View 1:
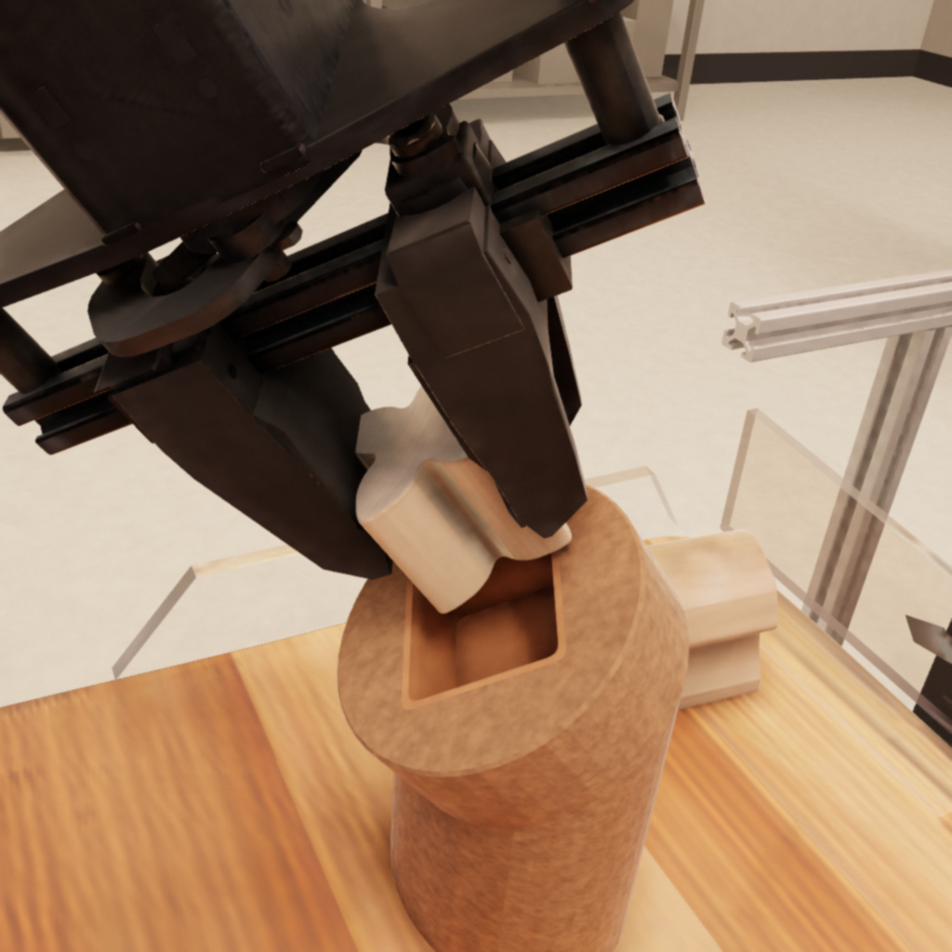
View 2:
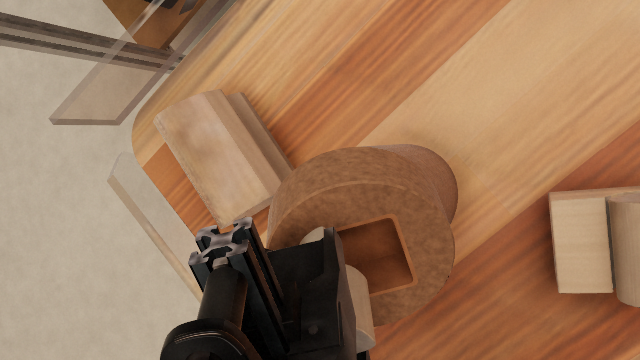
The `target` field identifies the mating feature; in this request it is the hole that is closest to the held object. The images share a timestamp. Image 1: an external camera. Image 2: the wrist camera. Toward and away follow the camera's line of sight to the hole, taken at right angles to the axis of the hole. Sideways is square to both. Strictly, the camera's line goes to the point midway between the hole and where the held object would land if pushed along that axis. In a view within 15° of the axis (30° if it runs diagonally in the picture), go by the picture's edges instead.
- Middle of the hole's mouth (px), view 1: (480, 610)
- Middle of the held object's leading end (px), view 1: (489, 529)
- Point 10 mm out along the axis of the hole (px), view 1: (448, 574)
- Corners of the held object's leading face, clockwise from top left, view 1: (411, 520), (533, 448), (578, 540), (441, 618)
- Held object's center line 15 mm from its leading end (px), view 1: (445, 471)
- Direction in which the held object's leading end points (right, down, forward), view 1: [0.46, 0.62, 0.63]
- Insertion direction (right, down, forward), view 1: [0.47, 0.61, 0.63]
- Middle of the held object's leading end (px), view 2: (309, 271)
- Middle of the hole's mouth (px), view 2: (360, 262)
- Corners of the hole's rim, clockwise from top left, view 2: (303, 241), (391, 215), (414, 282), (332, 304)
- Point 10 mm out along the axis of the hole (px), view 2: (364, 286)
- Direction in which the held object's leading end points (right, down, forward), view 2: [-0.02, -0.51, 0.86]
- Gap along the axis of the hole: 1.7 mm
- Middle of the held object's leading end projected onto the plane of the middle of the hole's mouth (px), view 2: (309, 267)
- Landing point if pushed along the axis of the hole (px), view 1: (494, 535)
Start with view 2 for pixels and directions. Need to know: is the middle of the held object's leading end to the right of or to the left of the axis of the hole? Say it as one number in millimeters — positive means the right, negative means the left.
-14.5
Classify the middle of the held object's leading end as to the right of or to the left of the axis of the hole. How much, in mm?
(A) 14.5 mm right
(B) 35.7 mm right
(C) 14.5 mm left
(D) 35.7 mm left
C
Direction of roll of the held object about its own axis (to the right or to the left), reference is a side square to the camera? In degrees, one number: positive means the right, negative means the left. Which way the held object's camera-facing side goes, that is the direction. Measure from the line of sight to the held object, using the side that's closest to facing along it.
-33
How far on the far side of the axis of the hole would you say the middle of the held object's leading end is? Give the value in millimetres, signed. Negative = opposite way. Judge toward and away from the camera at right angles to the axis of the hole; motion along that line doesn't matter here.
0.5
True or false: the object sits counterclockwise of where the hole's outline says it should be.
True.
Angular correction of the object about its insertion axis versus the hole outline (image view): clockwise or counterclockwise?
clockwise
